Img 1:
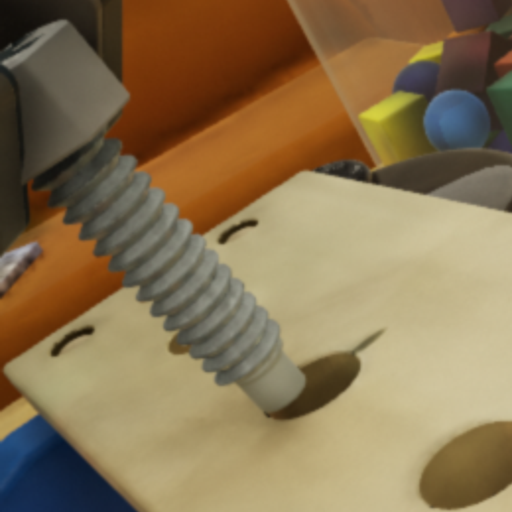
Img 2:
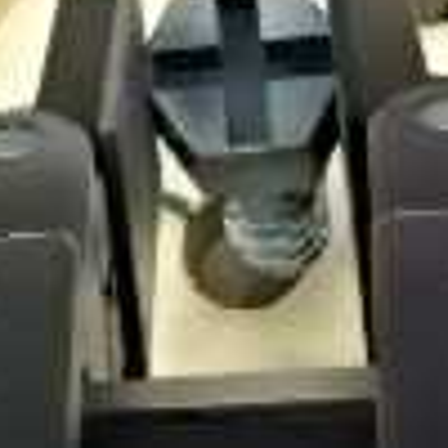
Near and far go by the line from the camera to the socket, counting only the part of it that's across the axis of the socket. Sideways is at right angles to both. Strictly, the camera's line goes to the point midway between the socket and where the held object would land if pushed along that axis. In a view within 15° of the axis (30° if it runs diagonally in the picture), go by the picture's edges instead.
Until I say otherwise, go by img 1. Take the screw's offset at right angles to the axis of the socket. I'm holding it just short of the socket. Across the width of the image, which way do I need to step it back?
To the right.
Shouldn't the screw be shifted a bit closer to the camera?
No
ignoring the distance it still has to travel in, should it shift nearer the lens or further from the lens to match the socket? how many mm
further from the lens, 2.6 mm
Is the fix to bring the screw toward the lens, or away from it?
Away from the lens, 2.6 mm.
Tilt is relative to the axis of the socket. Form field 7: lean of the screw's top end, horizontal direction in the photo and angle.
Left, 7°
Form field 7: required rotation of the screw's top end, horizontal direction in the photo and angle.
Right, 7°
